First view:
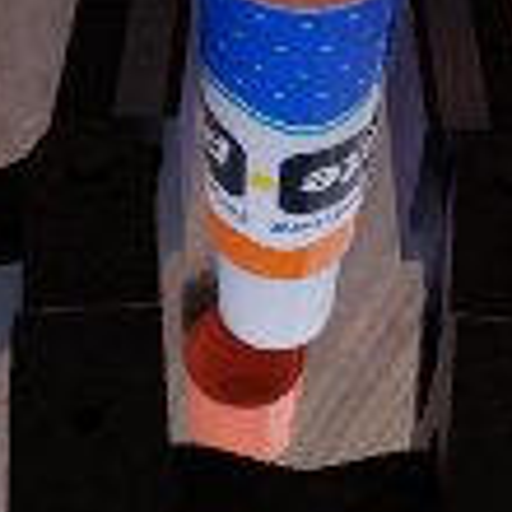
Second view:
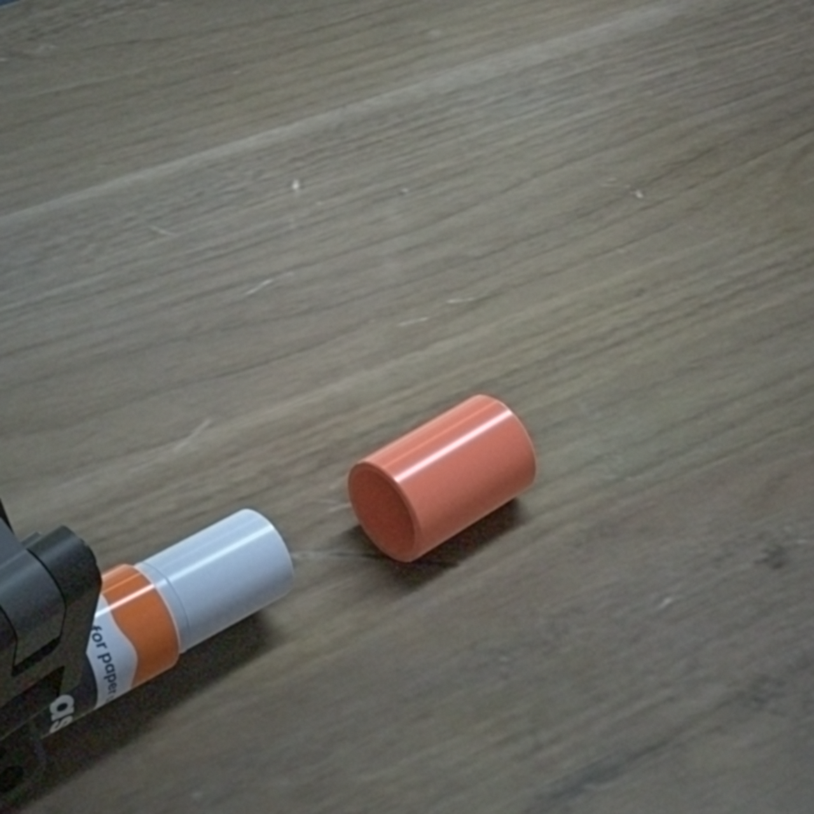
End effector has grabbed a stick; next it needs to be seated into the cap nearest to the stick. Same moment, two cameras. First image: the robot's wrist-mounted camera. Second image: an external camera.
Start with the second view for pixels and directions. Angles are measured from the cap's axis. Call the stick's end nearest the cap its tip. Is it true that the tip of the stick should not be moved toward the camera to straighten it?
No
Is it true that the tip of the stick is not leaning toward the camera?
Yes
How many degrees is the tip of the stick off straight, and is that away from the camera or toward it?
2°, away from the camera
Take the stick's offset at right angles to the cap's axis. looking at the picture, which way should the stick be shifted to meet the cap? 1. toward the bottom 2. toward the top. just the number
1
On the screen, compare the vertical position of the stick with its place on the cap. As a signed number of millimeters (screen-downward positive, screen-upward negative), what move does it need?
+5.8 mm
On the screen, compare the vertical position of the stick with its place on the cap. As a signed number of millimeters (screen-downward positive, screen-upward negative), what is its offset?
-5.8 mm
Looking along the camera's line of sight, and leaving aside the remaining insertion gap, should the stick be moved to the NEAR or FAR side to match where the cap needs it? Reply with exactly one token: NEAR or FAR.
NEAR
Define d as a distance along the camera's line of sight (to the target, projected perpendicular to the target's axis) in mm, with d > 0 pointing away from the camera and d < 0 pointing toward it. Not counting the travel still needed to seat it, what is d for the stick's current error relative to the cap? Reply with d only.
1.3
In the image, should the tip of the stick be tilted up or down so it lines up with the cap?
up
